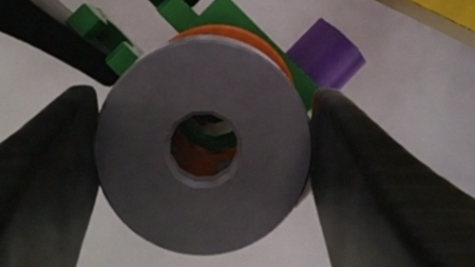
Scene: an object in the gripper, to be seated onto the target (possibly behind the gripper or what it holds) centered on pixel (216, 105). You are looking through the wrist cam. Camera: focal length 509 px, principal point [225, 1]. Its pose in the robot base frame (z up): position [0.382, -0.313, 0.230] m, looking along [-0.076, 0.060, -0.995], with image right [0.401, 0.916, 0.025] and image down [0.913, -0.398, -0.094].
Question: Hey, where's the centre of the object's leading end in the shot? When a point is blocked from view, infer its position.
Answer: [204, 134]

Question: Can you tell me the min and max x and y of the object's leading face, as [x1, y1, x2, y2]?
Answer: [103, 35, 303, 232]

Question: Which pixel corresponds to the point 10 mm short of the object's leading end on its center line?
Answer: [203, 148]

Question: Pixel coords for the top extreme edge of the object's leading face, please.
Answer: [204, 34]

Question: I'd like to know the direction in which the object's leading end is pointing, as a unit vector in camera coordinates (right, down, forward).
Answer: [-0.02, -0.05, 1.00]

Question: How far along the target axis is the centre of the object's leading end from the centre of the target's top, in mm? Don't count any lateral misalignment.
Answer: Can't tell exactly when looking along the axis: roughly 2 to 15 mm. A side view would help.

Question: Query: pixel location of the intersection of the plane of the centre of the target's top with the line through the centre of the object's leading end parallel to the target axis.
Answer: [204, 131]

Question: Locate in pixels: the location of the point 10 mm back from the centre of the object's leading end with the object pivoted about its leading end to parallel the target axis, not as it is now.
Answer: [203, 142]

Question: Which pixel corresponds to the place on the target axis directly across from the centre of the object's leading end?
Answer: [216, 108]

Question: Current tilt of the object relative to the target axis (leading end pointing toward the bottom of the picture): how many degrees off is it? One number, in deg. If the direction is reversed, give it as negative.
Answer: -8

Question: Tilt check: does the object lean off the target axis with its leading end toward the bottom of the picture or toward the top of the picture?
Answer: up

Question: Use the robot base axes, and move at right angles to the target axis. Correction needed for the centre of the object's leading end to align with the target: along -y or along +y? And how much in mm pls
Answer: +y, 5.1 mm

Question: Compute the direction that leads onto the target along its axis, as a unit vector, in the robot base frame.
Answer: [0.00, 0.00, -1.00]

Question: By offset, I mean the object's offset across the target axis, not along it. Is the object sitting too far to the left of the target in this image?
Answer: Yes

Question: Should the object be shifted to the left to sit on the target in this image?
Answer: No

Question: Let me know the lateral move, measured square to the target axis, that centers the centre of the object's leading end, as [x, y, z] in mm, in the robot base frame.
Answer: [-4.4, 5.1, 0.0]

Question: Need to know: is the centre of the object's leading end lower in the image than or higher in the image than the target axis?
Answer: lower
